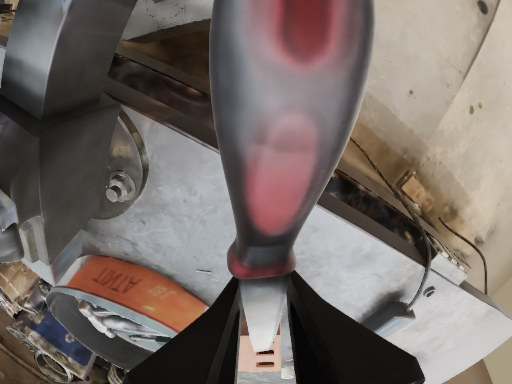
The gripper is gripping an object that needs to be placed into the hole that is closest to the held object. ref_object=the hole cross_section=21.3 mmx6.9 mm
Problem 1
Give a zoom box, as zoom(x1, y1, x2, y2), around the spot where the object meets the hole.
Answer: zoom(220, 284, 320, 384)
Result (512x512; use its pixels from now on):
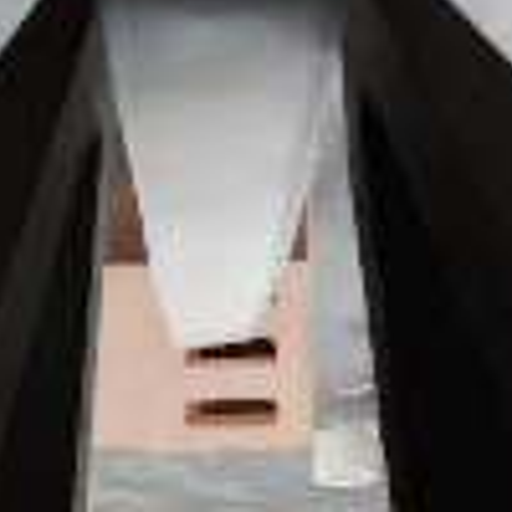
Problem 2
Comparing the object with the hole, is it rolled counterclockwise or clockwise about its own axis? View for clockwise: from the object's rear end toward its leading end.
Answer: counterclockwise
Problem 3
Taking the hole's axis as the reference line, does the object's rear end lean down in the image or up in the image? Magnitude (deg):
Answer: up, 13.3°
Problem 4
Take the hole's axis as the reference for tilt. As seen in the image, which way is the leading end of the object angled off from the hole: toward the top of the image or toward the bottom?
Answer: bottom
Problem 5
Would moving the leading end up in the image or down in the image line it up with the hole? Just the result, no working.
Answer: down
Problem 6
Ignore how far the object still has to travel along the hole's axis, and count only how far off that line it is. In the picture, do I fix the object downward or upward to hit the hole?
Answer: Fix it downward in the picture.
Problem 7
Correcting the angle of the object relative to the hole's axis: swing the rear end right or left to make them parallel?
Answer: left
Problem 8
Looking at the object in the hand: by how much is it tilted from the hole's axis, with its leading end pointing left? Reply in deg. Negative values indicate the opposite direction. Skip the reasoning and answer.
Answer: 7.1
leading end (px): (212, 337)
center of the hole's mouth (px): (230, 352)
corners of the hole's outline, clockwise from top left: (184, 338), (276, 337), (277, 365), (185, 366)
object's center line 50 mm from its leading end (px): (215, 292)
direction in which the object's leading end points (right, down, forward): [0.01, 0.75, 0.66]
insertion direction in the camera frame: [0.13, 0.57, 0.81]
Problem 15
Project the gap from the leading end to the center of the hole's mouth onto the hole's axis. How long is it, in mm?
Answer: Unclear from nearly end-on: roughly 0 to 23 mm. A look from the side would settle it.
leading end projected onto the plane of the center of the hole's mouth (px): (219, 333)
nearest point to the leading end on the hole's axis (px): (223, 356)
